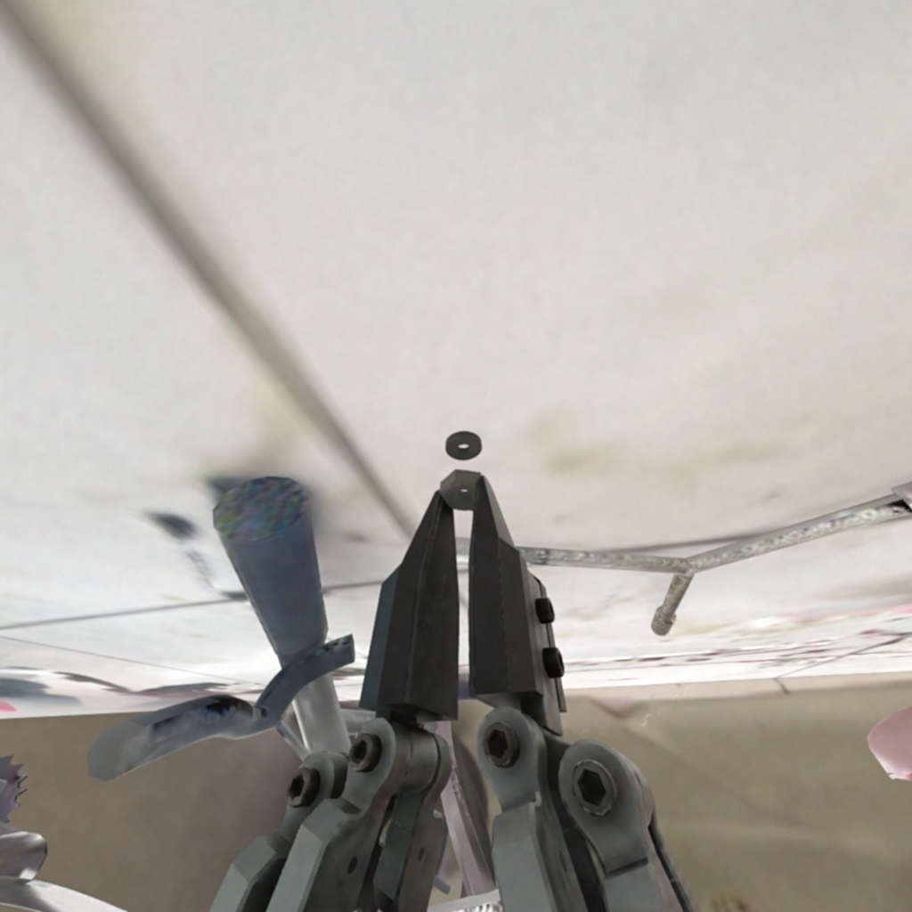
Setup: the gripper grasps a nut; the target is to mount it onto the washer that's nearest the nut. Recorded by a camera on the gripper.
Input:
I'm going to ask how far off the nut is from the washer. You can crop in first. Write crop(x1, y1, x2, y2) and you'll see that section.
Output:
crop(440, 410, 560, 530)
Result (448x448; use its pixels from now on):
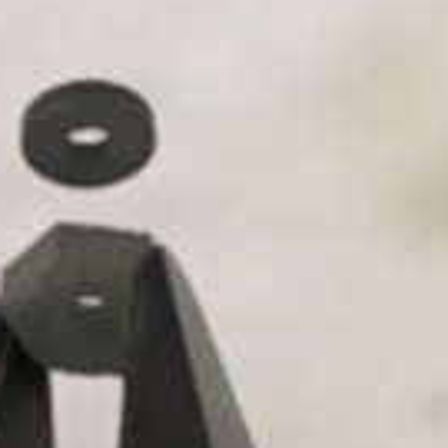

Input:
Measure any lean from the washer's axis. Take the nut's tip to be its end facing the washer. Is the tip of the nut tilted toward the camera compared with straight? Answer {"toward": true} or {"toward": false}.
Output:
{"toward": false}

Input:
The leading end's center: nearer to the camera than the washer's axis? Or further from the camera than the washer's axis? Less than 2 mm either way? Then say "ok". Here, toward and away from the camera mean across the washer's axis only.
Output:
Further

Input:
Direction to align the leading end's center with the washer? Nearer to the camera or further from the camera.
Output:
Nearer

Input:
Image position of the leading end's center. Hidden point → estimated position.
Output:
(91, 274)

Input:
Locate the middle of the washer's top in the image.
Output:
(88, 148)

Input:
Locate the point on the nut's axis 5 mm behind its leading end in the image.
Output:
(90, 317)

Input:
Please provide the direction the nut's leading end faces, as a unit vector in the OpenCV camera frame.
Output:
[0.04, -0.68, 0.73]

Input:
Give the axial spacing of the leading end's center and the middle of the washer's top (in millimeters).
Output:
12.4 mm

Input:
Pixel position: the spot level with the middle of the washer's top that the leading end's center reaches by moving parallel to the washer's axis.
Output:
(87, 169)

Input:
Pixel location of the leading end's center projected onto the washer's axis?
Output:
(93, 253)
